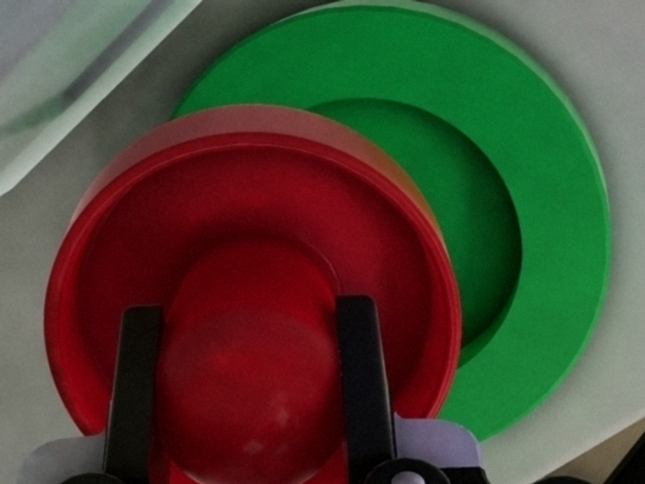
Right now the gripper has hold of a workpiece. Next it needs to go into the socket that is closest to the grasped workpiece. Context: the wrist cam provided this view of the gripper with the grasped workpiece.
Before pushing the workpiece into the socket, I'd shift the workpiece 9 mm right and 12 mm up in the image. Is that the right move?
Not yet. That move goes the wrong way. Tilt the workpiece's back end 14.7 degrees left, pivoting on its leading end. Move the workpiece 9 mm right and 12 mm down in the image. Then push it straight in.
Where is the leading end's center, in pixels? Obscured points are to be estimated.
(255, 297)
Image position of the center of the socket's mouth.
(365, 252)
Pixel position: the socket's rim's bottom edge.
(363, 390)
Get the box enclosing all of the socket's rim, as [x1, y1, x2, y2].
[219, 97, 521, 390]
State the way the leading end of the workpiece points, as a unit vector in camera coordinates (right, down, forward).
[-0.03, -0.41, 0.91]
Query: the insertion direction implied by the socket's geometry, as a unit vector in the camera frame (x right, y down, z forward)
[0.22, -0.39, 0.90]
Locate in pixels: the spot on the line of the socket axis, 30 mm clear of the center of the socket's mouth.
(342, 293)
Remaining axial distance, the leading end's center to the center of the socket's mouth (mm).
68 mm
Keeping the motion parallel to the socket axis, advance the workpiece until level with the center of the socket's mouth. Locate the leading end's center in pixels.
(329, 202)
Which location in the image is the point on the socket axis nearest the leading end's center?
(303, 360)
